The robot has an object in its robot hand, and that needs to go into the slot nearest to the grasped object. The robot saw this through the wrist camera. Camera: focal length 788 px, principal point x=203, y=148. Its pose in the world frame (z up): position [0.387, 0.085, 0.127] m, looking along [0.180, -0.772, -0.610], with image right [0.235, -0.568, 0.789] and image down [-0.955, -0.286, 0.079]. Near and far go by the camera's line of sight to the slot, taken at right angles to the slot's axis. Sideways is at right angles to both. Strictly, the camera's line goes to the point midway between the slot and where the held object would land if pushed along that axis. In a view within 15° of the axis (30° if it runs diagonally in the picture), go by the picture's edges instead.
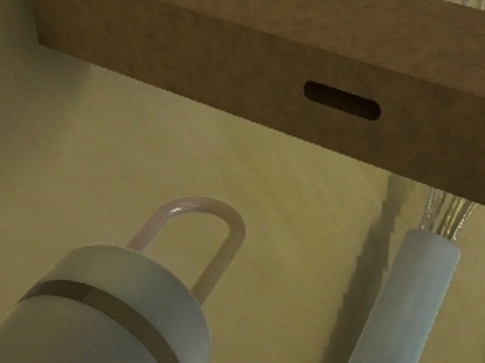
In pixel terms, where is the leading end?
x=217, y=201
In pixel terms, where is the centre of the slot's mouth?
x=341, y=100
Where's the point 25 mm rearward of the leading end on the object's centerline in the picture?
x=113, y=339
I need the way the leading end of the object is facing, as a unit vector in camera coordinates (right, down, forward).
[0.43, -0.50, 0.75]
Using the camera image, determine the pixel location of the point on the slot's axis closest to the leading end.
x=217, y=230
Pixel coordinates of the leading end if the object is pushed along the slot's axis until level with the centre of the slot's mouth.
x=344, y=73
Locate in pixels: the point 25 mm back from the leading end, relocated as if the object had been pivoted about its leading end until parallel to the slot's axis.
x=85, y=335
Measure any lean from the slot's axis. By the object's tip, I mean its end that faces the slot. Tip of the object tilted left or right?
Left
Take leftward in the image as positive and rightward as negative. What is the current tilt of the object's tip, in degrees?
5.4°
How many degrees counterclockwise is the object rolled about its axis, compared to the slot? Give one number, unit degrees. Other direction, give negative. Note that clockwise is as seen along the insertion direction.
-0.3
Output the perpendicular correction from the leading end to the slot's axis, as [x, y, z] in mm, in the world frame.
[-3.2, -3.5, -1.5]
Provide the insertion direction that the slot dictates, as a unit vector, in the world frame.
[0.73, -0.68, 0.00]
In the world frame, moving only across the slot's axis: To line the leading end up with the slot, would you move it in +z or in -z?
-z
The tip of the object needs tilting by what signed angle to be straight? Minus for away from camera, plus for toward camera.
+7.3°
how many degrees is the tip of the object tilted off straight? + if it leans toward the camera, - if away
-7.3°
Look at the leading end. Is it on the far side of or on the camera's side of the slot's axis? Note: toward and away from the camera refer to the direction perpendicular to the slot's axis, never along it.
camera's side
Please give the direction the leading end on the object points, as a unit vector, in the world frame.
[0.72, -0.68, -0.16]
